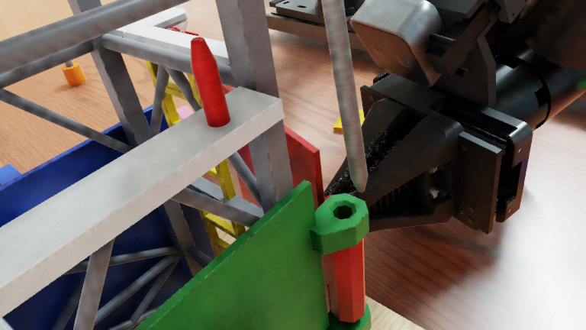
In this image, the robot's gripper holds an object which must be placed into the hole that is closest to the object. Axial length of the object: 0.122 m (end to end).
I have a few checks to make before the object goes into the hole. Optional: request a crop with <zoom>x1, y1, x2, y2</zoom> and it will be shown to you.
<zoom>300, 110, 430, 240</zoom>
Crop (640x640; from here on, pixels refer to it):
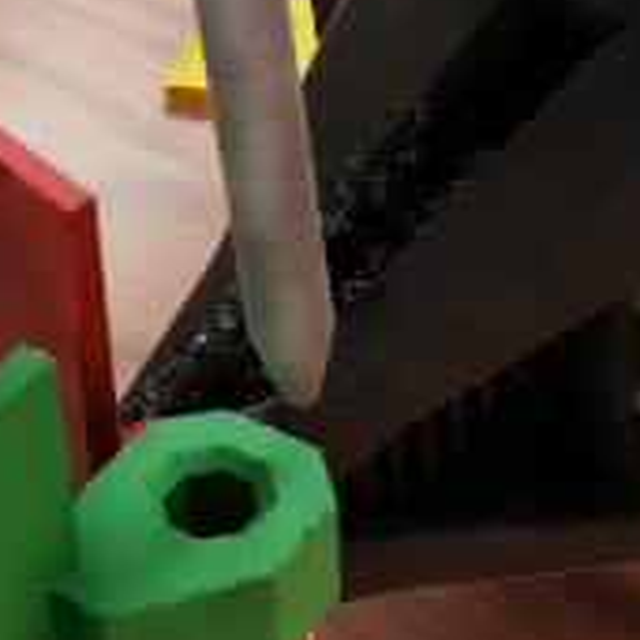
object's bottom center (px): [301, 400]
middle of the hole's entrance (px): [209, 491]
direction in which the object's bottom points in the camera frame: [0.20, 0.85, 0.49]
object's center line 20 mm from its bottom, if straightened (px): [294, 168]
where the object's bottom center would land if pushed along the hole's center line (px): [303, 443]
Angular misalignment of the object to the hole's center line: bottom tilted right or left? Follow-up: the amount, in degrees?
5° right
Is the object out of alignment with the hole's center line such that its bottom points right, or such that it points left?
right
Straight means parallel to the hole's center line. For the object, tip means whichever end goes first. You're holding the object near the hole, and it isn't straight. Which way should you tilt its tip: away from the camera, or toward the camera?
away
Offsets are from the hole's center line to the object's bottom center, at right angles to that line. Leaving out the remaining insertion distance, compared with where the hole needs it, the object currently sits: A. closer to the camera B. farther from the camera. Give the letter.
B
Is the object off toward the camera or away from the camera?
away from the camera
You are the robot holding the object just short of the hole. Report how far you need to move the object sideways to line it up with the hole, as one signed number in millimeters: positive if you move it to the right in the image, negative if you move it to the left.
-7 mm
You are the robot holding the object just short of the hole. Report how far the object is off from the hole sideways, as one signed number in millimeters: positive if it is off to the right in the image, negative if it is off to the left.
+7 mm
